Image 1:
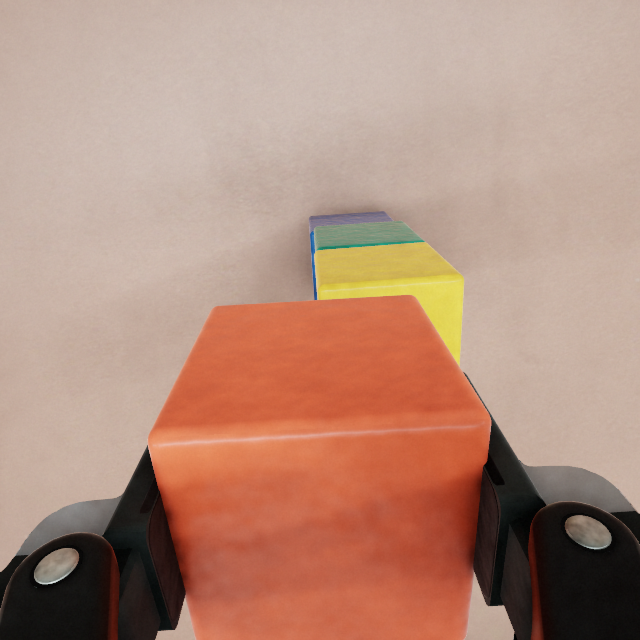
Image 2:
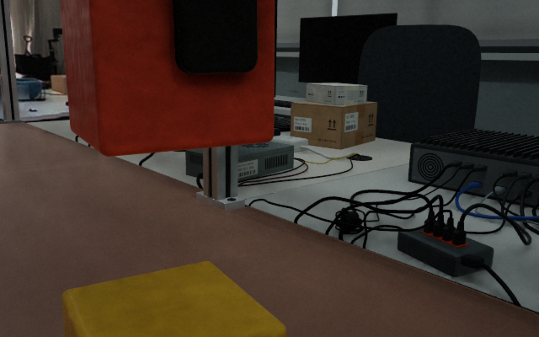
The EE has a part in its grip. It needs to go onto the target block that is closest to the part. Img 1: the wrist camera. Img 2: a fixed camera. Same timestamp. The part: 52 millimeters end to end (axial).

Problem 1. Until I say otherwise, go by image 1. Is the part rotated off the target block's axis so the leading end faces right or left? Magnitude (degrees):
right, 1°
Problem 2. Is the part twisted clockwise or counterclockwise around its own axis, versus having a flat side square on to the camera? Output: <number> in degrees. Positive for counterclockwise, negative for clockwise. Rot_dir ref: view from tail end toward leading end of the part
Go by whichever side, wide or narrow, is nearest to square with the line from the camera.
1
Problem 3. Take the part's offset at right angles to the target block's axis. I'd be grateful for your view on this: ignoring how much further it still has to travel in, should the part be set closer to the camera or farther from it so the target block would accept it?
farther
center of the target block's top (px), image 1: (392, 345)
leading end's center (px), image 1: (319, 387)
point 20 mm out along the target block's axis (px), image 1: (404, 373)
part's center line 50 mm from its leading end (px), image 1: (327, 548)
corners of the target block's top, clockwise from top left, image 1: (318, 287), (465, 276), (459, 397), (327, 408)
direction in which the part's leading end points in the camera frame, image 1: [-0.03, -0.40, 0.92]
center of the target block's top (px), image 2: (167, 305)
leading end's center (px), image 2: (167, 137)
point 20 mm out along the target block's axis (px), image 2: (165, 237)
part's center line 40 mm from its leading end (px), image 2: (162, 5)
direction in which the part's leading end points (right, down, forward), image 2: [0.00, 0.98, 0.21]
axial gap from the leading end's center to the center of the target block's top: 42 mm
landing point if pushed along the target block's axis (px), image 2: (171, 263)
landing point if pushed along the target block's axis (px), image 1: (314, 324)
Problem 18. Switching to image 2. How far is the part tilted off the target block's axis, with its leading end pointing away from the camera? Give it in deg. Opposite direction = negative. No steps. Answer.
0
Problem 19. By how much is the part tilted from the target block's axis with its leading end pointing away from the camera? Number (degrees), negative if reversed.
0
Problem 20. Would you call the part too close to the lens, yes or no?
No
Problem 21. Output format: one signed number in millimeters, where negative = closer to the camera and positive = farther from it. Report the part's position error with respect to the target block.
29
